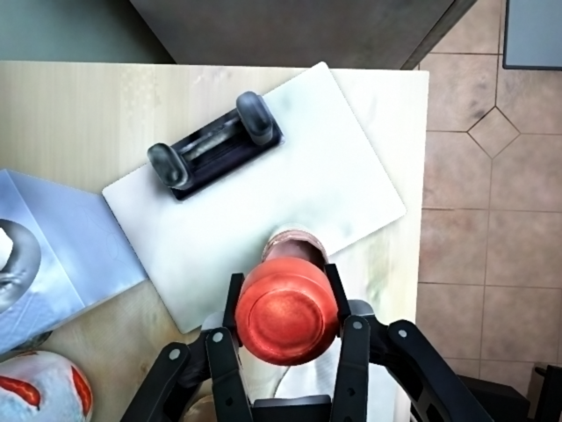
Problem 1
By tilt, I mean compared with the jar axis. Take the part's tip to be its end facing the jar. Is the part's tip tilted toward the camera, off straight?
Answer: Yes.
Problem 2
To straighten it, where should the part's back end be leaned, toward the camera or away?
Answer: It should be leaned toward the camera.
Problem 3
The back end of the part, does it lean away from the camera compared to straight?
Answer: Yes
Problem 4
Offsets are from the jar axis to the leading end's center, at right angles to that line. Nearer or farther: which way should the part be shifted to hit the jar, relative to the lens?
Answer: Nearer
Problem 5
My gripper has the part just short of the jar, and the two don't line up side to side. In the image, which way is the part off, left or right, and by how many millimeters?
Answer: Left, 6.9 mm
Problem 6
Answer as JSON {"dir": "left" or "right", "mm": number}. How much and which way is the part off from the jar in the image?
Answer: {"dir": "left", "mm": 6.9}
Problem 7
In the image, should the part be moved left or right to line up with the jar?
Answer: Right
